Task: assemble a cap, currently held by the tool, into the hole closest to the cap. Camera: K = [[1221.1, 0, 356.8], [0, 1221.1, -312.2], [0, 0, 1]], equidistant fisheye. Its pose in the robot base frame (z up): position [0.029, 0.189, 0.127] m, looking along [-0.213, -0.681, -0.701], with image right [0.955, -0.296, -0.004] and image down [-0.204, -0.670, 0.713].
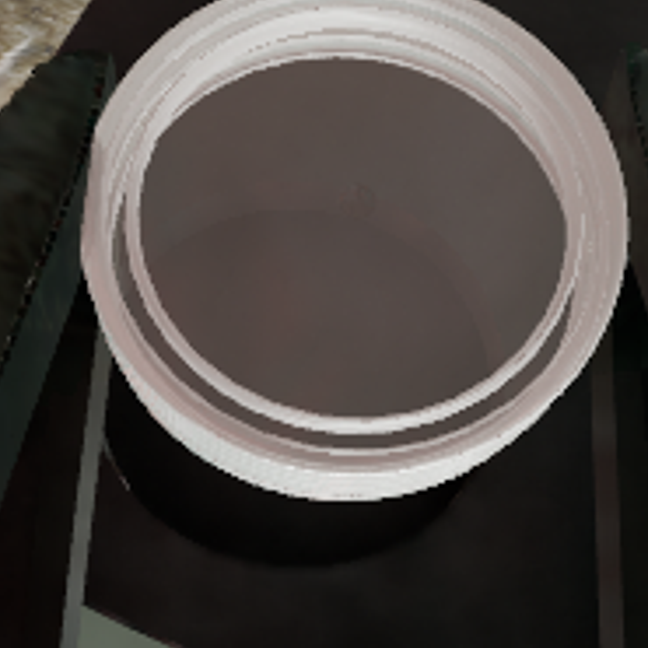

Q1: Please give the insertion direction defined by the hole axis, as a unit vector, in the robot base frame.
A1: [-0.35, -0.94, 0.00]
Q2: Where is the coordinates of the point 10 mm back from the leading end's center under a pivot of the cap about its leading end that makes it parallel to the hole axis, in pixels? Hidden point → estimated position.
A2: [350, 223]
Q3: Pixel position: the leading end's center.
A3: [344, 261]
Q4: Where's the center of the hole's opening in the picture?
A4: [295, 367]
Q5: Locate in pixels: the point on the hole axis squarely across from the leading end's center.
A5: [300, 294]
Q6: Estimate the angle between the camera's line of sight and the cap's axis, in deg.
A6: 17
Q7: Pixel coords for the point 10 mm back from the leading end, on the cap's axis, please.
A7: [352, 225]
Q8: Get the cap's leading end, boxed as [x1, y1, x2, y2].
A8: [97, 47, 585, 501]
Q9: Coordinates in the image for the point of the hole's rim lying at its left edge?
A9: [87, 355]
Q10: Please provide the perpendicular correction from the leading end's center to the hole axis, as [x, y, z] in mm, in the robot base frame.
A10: [-3.3, 1.2, 3.0]
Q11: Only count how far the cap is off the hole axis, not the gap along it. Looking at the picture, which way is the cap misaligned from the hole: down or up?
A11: Up
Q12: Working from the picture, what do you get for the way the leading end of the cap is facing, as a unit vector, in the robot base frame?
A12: [-0.36, -0.93, -0.02]
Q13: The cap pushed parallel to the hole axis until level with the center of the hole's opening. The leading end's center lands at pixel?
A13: [331, 341]
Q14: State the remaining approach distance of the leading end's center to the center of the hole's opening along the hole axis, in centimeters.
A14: Hard to tell from nearly end-on: probably 1.70 to 3.20 cm. A side view would help.
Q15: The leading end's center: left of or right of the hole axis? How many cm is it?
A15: 0.36 cm right
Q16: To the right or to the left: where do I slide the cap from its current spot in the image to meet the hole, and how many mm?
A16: To the left, 3.6 mm
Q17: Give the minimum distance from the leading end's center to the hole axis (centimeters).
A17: 0.46
